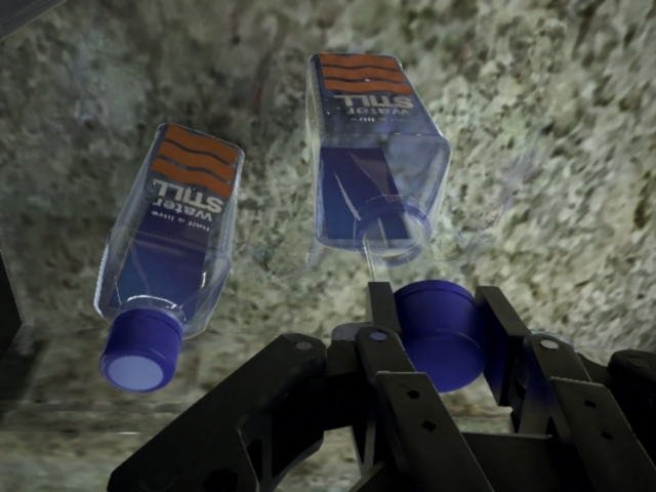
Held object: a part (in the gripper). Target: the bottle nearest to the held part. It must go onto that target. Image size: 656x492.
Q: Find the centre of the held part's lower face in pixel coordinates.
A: [429, 313]
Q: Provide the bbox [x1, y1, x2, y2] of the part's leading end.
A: [382, 279, 476, 343]
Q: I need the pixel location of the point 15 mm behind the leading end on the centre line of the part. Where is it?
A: [434, 348]
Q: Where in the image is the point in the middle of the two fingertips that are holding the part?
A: [428, 313]
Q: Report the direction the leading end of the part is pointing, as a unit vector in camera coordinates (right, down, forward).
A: [0.05, -0.63, 0.77]
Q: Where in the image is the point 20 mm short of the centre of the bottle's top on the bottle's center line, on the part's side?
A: [414, 305]
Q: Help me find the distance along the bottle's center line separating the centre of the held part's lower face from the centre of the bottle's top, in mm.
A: 25.1
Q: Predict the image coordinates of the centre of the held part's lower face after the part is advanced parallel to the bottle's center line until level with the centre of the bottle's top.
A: [413, 266]
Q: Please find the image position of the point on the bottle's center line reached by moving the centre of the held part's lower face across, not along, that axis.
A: [417, 315]
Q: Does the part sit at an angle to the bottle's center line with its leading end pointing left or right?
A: Right
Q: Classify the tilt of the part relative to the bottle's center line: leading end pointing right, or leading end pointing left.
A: Right
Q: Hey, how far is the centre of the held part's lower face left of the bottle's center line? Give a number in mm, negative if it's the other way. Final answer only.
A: -4.1
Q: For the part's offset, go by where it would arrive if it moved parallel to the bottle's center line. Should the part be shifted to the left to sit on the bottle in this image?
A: Yes
